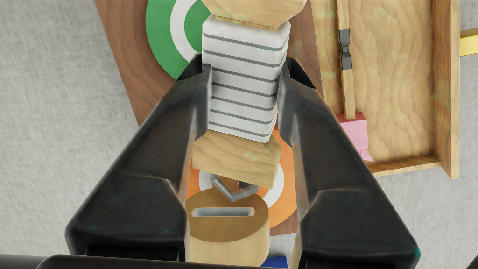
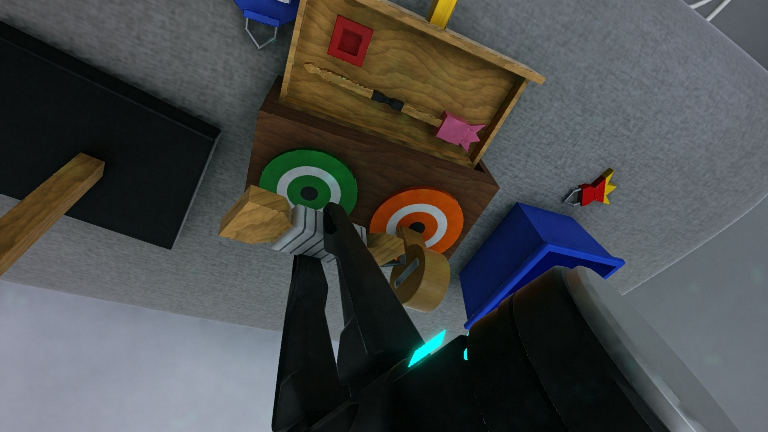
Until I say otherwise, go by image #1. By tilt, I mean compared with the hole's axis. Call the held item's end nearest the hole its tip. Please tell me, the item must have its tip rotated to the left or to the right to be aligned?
To the right.
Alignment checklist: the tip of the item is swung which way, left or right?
left
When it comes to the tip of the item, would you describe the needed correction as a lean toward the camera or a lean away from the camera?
Toward
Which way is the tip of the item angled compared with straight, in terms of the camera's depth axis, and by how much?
Away from the camera, 13°
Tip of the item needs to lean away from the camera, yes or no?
No
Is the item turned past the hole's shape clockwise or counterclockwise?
clockwise
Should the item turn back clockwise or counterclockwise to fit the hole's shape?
counterclockwise
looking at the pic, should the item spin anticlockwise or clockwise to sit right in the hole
anticlockwise
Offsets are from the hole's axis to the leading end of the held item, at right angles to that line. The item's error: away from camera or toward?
Away from the camera.
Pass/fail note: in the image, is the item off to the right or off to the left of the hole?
Off to the right
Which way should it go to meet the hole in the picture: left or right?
Left
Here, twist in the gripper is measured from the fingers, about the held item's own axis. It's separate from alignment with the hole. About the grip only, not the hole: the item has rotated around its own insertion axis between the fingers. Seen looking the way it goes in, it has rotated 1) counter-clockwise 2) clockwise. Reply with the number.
2
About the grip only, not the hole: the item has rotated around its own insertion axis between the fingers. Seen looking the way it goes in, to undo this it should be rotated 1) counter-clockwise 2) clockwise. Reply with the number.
1
